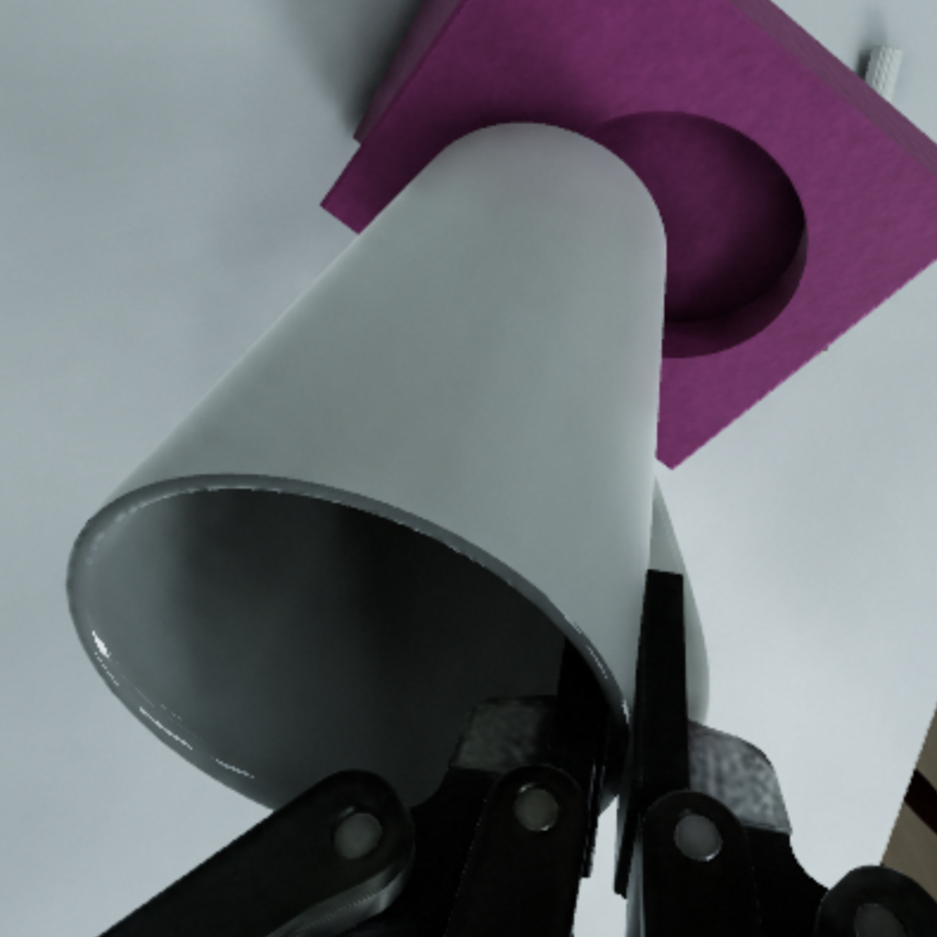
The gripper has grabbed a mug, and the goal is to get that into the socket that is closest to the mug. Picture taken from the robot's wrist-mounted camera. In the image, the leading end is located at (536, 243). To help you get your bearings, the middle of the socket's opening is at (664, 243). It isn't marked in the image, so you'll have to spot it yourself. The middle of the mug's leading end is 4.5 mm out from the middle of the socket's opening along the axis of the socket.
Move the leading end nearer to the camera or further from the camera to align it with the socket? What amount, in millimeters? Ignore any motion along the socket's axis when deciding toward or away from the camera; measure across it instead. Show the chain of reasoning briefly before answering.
Leading end at (536, 243), socket at (664, 243)
Gap along the axis ≈ 4.5 mm
Pushed straight in, it lands at (539, 235)
Its miss has a component of 35.0 px further from the camera
Scale that way ≈ 3.26 px/mm
Offset = 35.0 / 3.26 = 10.7 mm
So: 10.7 mm nearer
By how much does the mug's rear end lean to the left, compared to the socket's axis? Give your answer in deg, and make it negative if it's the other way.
-1
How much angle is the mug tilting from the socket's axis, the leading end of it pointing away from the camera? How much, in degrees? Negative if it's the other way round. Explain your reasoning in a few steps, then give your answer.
If it were straight, the mug would be seen about 31° from end-on
It's seen about 33° from end-on
Its rear end leans 33 - 31 = 2° further from the camera, so its leading end points nearer to the camera
So: -2
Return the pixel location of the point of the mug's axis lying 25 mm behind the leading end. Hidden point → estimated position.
(513, 294)
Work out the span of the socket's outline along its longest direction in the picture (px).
279
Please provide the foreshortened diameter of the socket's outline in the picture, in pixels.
244
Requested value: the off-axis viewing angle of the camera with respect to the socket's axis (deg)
28
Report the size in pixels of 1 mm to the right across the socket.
3.8
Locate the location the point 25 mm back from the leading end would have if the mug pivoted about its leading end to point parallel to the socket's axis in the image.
(512, 291)
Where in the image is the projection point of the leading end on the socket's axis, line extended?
(662, 251)
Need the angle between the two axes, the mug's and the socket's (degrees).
2
